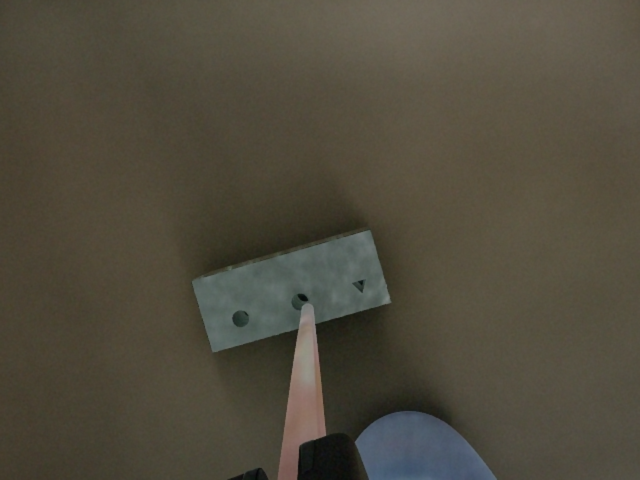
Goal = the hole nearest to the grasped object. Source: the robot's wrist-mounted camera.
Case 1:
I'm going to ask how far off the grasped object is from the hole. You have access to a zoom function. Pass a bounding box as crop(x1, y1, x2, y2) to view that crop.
crop(260, 260, 360, 360)
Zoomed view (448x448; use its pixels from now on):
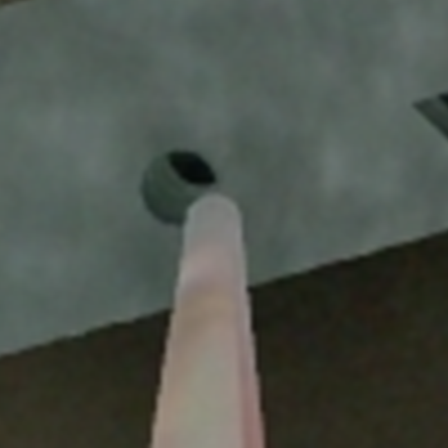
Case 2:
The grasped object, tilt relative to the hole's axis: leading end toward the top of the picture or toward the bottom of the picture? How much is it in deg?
Down, 0.9°
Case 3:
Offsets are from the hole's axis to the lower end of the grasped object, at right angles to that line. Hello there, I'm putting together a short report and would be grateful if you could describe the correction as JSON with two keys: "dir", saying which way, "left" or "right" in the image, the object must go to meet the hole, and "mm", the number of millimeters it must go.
{"dir": "left", "mm": 3.8}
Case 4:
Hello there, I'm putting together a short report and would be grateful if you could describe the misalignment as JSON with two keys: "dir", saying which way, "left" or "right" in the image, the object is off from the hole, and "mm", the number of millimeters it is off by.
{"dir": "right", "mm": 3.8}
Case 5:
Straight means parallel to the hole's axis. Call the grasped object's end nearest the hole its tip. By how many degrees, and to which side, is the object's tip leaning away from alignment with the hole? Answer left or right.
4.3 degrees, left
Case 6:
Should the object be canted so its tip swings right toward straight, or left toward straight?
Right
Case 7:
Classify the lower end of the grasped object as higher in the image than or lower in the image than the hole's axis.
Lower
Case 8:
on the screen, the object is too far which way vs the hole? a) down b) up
a
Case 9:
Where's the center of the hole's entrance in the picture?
[178, 188]
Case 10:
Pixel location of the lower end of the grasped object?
[213, 218]
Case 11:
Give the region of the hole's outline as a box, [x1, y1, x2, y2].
[140, 150, 216, 226]
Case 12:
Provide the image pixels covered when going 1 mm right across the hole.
10.9
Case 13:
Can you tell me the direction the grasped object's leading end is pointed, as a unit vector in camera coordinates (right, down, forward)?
[-0.02, -0.04, 1.00]
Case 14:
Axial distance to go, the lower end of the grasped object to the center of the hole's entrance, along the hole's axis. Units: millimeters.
Unclear from nearly end-on: probably 0 to 29 mm. A look from the side would settle it.
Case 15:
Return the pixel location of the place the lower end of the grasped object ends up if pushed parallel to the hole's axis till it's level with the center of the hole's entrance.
[219, 206]
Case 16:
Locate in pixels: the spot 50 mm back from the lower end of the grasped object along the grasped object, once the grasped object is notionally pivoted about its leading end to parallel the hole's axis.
[159, 322]
